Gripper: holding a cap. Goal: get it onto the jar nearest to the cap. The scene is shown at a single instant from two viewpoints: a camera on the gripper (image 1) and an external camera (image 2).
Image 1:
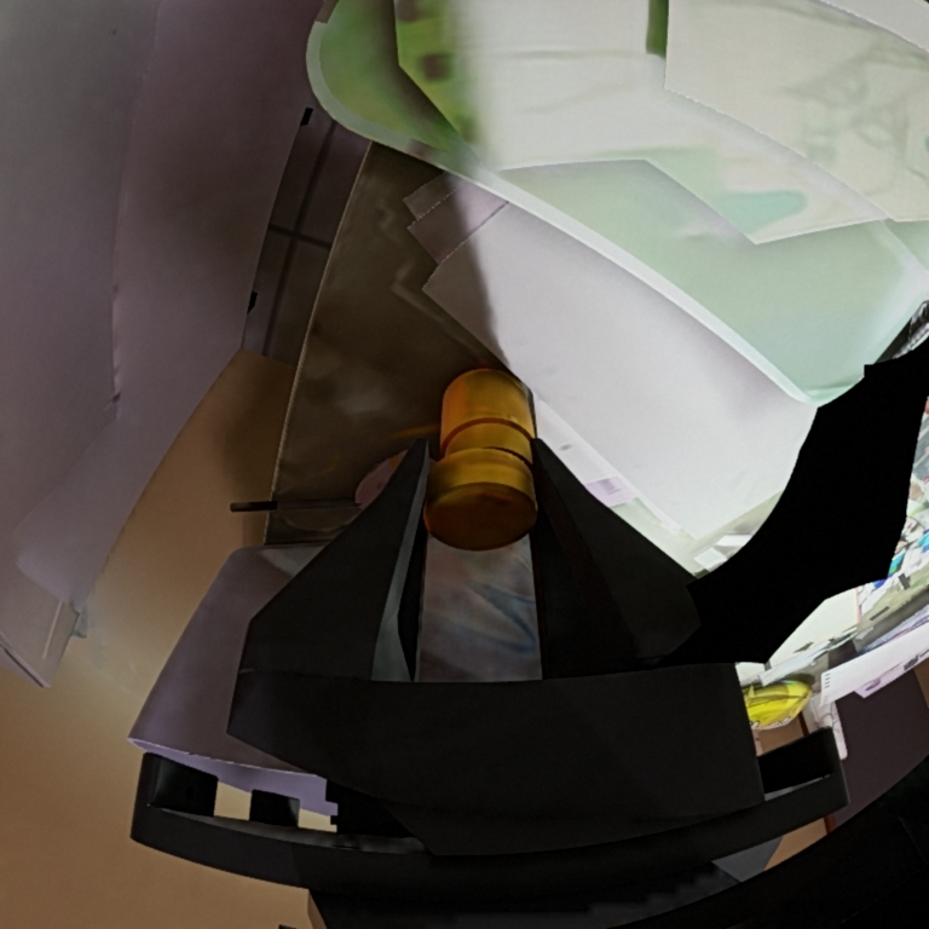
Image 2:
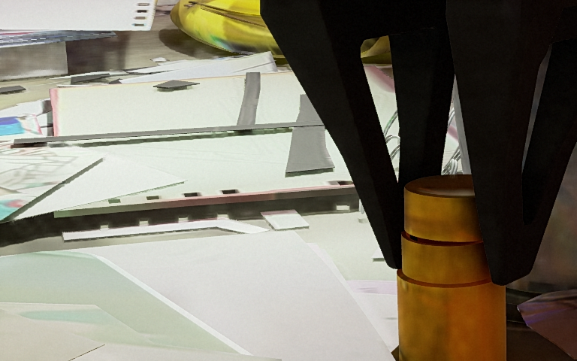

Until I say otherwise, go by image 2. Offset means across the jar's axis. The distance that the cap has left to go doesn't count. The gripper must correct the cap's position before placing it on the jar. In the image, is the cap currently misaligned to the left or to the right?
To the right
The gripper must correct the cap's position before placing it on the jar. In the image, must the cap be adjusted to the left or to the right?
To the left
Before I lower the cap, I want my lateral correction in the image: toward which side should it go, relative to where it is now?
The left.
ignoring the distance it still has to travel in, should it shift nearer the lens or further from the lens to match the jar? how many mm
further from the lens, 1 mm
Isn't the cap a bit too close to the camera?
Yes
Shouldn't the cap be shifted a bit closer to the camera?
No
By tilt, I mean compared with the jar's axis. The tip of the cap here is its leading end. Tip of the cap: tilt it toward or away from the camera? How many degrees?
Away, 3°
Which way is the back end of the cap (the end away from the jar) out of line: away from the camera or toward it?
Away from the camera
